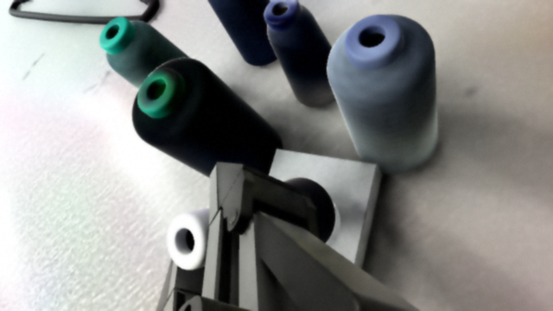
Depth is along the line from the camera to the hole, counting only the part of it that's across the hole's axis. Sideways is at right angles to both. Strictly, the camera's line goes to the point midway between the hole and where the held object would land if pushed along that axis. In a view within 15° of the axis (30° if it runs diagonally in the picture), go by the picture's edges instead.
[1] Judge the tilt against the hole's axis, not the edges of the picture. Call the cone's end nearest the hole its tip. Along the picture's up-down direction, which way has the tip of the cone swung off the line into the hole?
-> Upward
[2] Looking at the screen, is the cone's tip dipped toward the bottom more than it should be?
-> No
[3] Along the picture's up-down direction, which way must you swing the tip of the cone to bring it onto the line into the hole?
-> Downward
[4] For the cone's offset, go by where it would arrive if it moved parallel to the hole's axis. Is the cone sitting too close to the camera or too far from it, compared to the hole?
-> Too close
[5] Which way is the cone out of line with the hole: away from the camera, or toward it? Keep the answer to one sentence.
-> It is out of line toward the camera.
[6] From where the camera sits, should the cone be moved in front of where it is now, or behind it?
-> behind
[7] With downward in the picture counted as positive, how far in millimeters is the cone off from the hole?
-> -3.2 mm
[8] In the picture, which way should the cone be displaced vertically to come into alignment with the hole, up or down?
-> Down
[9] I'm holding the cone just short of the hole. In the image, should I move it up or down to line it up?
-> down
